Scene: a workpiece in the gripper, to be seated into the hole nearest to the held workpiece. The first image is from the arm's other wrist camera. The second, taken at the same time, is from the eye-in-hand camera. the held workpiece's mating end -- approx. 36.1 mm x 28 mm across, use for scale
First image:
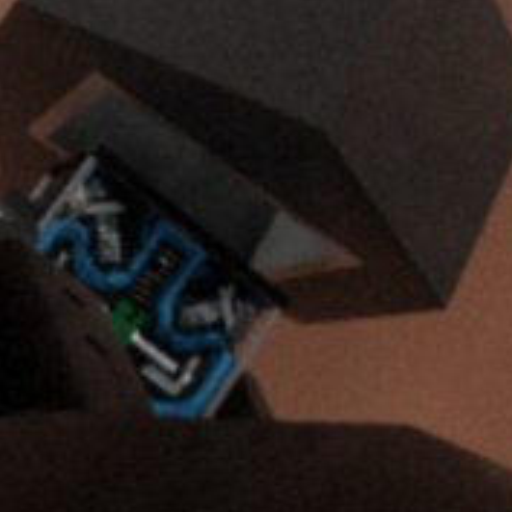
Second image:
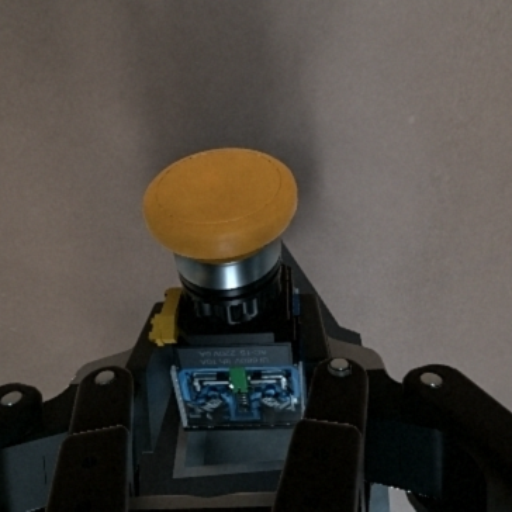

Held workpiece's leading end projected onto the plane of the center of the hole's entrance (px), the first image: (182, 199)

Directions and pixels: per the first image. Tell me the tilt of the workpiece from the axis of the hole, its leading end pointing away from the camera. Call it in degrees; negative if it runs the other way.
-3

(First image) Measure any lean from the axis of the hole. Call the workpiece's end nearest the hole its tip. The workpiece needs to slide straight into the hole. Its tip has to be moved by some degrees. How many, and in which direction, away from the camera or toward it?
3 degrees, away from the camera.
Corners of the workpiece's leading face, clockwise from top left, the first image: (51, 165), (100, 141), (291, 299), (218, 299)
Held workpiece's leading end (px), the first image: (165, 228)
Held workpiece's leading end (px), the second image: (247, 385)
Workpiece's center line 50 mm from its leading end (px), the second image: (230, 265)
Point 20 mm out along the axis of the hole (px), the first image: (119, 304)

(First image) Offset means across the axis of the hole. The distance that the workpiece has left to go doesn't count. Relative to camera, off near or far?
Far

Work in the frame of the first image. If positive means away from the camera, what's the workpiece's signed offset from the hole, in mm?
+3.1 mm
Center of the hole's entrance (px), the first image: (183, 192)
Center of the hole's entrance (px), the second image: (253, 404)
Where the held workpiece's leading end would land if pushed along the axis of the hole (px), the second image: (250, 395)
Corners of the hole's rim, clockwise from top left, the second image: (196, 362), (313, 350), (323, 456), (184, 467)

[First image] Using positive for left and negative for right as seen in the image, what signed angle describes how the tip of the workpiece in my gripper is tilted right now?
-5°

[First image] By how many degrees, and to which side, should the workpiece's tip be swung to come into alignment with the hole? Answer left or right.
5 degrees, left
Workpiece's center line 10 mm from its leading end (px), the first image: (127, 281)

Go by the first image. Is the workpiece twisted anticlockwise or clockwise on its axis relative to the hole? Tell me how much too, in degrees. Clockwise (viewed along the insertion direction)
Clockwise, 1 degree

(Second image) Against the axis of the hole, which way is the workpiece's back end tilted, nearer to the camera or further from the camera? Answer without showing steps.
Further
